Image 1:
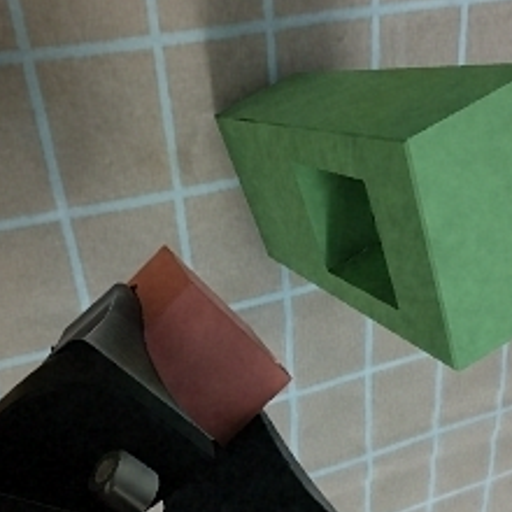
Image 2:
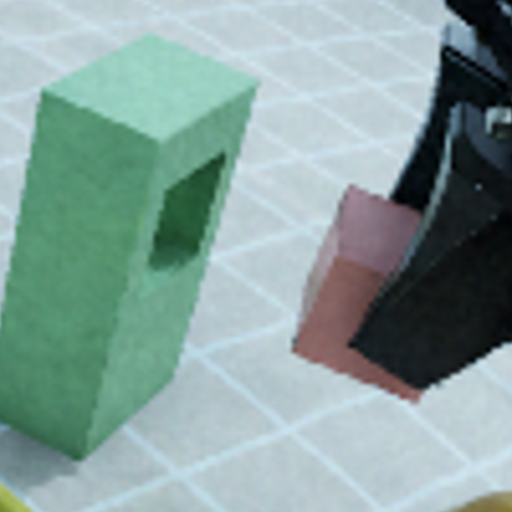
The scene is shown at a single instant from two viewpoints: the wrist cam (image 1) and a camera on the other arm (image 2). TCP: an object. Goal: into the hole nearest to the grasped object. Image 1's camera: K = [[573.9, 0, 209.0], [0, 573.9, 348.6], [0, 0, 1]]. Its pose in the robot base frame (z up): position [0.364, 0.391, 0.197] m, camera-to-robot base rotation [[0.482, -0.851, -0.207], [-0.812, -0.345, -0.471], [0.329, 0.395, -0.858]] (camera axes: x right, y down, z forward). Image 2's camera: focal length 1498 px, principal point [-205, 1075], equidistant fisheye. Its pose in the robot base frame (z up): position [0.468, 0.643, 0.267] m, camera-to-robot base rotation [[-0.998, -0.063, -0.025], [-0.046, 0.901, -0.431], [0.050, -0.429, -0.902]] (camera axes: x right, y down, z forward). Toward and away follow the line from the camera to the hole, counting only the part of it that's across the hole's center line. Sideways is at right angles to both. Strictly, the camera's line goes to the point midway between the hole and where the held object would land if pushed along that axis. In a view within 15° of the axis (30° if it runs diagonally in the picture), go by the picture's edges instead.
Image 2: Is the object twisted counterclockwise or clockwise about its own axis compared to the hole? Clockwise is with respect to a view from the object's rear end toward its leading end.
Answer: Counterclockwise

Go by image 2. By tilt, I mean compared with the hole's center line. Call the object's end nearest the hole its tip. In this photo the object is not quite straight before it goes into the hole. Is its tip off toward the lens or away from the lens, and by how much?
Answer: Toward the lens, 18°

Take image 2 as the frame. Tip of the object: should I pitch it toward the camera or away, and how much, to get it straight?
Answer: Away, 18°

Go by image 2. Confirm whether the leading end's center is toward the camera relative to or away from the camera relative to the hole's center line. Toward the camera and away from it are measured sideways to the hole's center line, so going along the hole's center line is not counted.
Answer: Toward

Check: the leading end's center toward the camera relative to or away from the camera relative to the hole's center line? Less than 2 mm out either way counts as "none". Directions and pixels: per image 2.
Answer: Toward

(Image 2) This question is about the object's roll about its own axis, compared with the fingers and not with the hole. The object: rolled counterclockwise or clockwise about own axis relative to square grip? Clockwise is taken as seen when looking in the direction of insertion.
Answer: Counterclockwise

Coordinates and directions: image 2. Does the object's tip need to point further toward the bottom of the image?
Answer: No
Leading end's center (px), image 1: [226, 307]
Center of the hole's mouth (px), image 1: [342, 233]
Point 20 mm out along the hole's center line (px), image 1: [277, 270]
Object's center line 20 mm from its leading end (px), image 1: [167, 364]
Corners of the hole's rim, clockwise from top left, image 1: [290, 161], [364, 180], [399, 311], [327, 271]
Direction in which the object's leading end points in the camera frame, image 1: [0.71, -0.69, -0.12]
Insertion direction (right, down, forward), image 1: [0.86, -0.50, 0.10]
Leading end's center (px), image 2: [319, 267]
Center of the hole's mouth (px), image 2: [183, 224]
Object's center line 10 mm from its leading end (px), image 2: [356, 282]
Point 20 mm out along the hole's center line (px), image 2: [251, 258]
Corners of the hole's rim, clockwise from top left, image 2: [166, 189], [228, 147], [198, 255], [136, 303]
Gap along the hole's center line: 38 mm
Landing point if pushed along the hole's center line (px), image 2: [186, 200]
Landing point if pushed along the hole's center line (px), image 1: [358, 231]

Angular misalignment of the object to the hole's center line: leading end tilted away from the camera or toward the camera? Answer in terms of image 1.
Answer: Toward

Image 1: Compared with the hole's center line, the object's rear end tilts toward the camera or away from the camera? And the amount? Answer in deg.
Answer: Away, 12 degrees
